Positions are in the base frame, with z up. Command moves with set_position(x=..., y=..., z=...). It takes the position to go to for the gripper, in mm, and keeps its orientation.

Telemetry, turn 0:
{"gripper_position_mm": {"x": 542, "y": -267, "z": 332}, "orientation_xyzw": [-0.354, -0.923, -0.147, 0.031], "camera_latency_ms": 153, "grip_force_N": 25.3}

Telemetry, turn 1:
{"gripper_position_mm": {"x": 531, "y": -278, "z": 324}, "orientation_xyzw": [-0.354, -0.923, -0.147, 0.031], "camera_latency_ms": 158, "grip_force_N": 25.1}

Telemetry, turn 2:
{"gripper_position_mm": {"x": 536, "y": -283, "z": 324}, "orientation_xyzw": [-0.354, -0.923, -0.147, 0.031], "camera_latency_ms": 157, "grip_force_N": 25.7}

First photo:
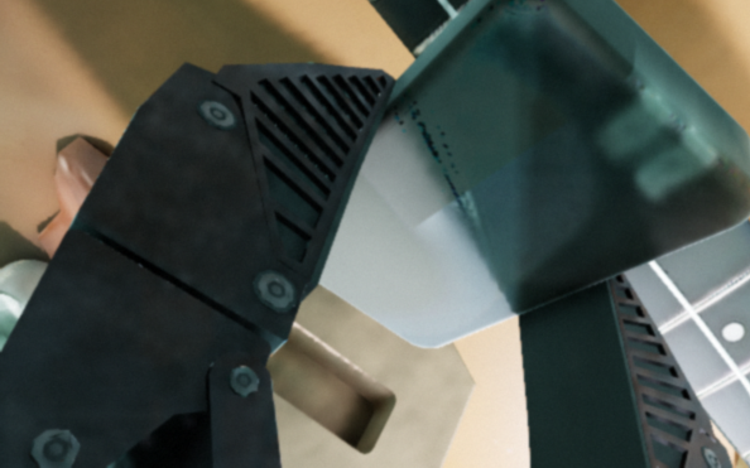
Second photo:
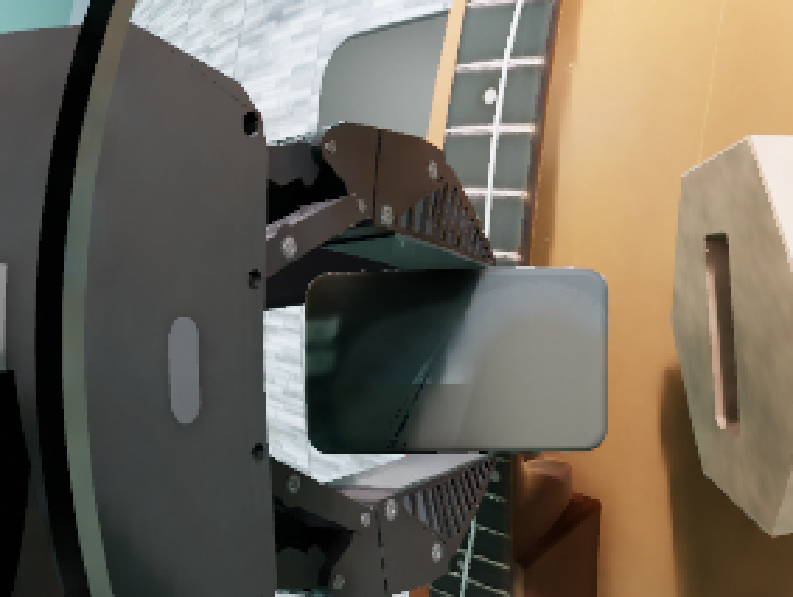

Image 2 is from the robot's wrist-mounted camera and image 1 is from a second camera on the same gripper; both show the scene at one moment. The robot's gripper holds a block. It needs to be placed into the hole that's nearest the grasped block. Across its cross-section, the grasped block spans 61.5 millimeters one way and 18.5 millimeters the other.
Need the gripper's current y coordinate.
-283 mm

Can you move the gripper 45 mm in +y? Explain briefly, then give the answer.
Now at {"x": 536, "y": -283, "z": 324}
Move by {"x": 0, "y": 45, "z": 0}
x: 536 + 0 = 536
y: -283 + 45 = -238
z: 324 + 0 = 324
Answer: set_position(x=536, y=-238, z=324)
